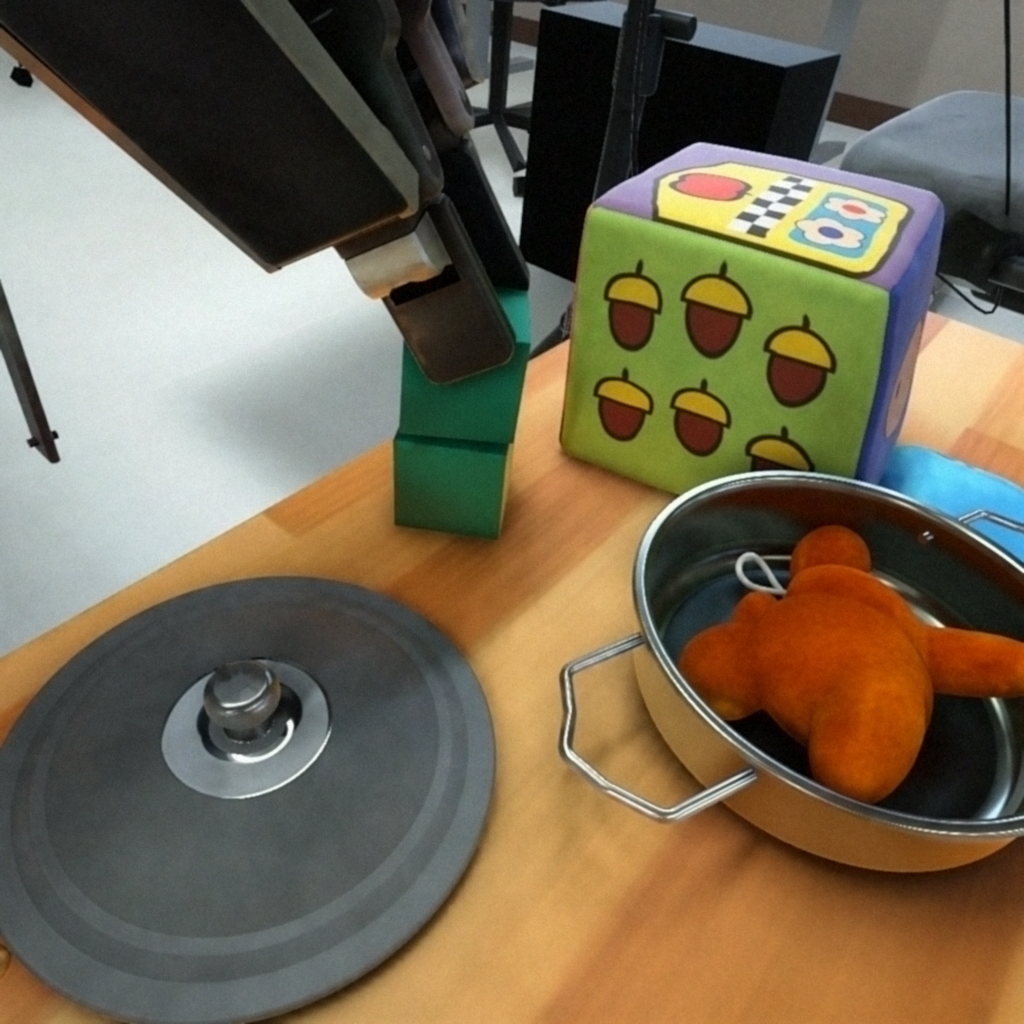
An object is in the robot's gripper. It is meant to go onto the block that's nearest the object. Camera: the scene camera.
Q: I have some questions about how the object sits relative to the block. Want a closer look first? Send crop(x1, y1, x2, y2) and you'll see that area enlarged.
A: crop(320, 280, 550, 510)
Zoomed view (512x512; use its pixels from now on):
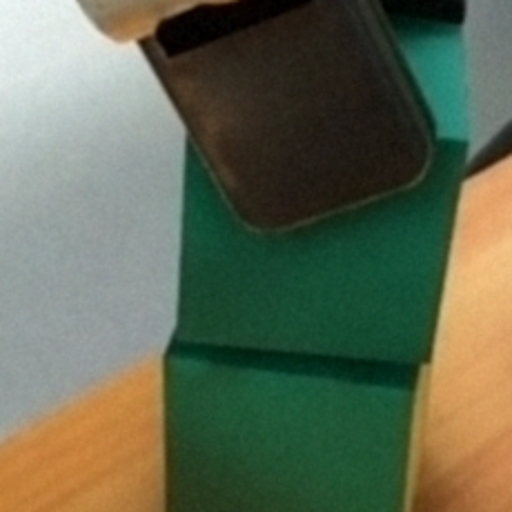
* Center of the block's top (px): (309, 303)
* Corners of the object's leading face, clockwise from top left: (196, 197), (427, 223), (431, 367), (174, 341)
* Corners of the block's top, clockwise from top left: (214, 223), (445, 255), (416, 393), (159, 357)
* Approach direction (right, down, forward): [-0.08, 0.76, 0.65]
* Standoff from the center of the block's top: 3 mm
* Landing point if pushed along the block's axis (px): (307, 301)
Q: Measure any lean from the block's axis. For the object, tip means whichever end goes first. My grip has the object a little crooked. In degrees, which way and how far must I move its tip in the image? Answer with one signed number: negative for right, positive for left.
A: -3°
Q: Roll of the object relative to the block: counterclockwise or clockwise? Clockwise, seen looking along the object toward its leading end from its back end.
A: Counterclockwise
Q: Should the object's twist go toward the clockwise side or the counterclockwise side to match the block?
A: clockwise
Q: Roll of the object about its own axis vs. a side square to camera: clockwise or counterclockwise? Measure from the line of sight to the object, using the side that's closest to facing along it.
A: Counterclockwise
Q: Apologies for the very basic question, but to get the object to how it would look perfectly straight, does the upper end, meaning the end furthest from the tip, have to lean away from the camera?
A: Yes
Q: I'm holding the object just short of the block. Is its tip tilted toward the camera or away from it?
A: Away from the camera.
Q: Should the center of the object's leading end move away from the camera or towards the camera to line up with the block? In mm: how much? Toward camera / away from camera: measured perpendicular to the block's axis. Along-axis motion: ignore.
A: 0 mm
